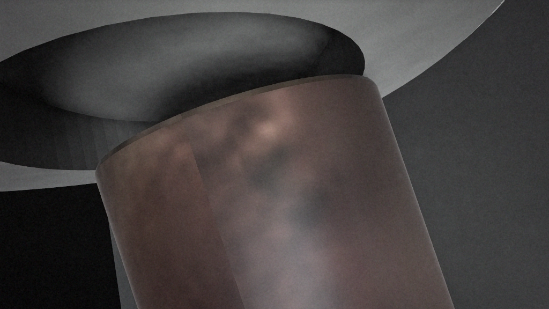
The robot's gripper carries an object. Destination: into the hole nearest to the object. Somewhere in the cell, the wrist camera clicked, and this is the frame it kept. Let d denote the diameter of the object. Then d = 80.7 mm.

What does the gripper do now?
Swing the object's rear end 3 degrees left, pivoting on its leading end. Move the object 10 mm left and 11 mm closer to the camera. Then push it straight in.
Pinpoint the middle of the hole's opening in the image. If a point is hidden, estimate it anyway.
(212, 129)
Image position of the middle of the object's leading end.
(249, 141)
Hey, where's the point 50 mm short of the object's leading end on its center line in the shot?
(300, 292)
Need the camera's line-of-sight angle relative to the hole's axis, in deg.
74 degrees
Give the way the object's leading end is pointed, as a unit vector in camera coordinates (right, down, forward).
[-0.33, -0.94, 0.10]
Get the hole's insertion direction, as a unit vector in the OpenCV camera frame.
[-0.27, -0.96, 0.10]
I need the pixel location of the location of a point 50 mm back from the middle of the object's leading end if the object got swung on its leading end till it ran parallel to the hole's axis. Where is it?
(291, 295)
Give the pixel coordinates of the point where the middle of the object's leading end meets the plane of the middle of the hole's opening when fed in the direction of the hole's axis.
(246, 130)
